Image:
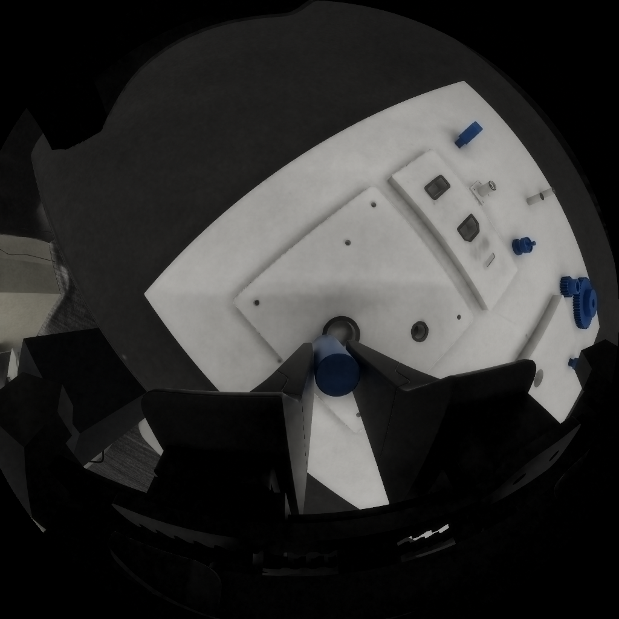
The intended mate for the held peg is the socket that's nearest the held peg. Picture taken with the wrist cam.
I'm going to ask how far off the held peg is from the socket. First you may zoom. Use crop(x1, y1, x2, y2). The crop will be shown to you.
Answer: crop(260, 280, 360, 380)
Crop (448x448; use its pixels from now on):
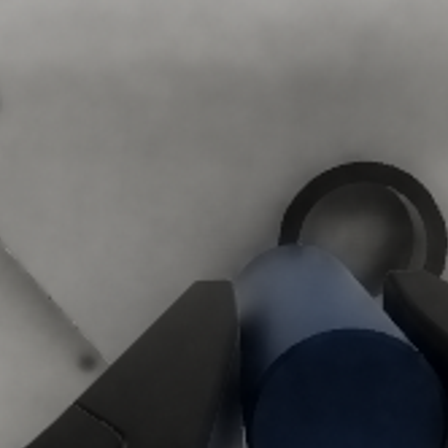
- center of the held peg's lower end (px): [294, 307]
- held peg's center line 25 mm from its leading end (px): [318, 355]
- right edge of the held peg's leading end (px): [358, 306]
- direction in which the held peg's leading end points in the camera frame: [-0.03, -0.03, 1.00]
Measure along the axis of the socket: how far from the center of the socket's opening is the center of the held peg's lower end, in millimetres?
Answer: Unclear when looking along the axis: roughly 0 to 12 mm. A side view would settle it.
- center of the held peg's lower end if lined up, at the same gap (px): [365, 250]
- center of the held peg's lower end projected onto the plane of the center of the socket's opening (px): [292, 305]
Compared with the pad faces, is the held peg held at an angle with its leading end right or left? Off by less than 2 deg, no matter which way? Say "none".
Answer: none
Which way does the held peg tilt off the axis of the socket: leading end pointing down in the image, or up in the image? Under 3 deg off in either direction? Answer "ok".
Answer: ok
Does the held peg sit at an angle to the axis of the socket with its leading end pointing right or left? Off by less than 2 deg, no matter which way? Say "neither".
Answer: neither
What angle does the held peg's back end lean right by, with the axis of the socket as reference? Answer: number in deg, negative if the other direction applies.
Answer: -1
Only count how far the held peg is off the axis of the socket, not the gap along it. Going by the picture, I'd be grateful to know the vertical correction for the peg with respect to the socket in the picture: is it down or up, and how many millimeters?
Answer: Up, 7.0 mm
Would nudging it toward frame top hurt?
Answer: No
